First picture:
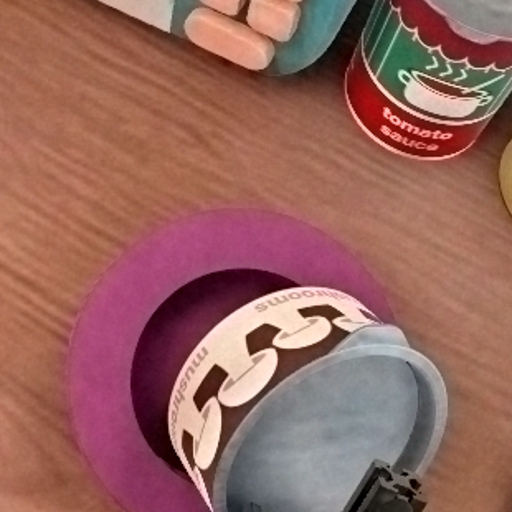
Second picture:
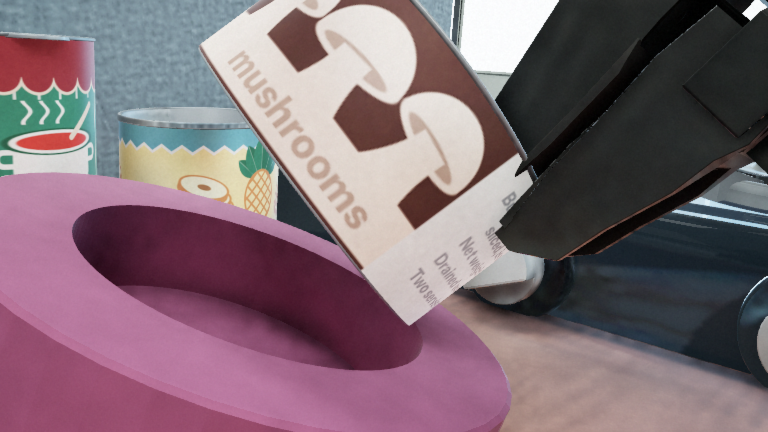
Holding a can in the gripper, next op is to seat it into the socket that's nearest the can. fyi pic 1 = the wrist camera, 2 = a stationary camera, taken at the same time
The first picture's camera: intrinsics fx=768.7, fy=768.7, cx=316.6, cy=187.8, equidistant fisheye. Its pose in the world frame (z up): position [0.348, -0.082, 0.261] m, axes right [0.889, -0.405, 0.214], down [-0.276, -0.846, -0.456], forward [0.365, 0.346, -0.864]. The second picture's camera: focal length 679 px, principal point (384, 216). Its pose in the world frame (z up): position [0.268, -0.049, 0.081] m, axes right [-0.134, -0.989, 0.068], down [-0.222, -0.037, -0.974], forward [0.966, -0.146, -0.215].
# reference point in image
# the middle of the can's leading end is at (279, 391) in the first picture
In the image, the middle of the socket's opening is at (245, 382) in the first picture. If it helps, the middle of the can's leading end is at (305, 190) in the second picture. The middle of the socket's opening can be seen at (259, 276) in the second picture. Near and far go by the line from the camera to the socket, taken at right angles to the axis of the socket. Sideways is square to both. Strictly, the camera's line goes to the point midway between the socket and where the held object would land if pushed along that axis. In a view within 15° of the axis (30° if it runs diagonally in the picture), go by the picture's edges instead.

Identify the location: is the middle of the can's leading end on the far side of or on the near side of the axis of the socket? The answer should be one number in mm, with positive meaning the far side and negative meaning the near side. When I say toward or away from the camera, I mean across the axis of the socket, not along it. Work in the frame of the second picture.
4.6
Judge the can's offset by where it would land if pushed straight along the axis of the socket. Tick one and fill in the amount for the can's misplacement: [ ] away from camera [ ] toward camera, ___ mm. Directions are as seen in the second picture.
Away from camera, 4.6 mm
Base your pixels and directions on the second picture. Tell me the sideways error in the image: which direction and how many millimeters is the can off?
Right, 2.3 mm
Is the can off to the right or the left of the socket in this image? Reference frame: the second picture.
The right
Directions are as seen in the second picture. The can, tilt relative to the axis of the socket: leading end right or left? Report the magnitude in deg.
31° left
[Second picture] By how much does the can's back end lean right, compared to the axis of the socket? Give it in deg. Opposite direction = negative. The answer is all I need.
31
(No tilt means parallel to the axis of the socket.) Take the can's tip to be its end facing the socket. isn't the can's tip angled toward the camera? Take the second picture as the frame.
yes
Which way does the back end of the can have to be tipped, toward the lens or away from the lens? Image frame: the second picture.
Toward the lens
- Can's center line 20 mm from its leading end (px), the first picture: (315, 432)
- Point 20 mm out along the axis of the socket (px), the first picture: (263, 388)
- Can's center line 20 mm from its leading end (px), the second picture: (386, 128)
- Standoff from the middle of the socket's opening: 18.1 mm
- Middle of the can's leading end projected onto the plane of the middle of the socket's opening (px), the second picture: (272, 273)
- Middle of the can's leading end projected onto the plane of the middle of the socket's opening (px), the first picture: (261, 385)
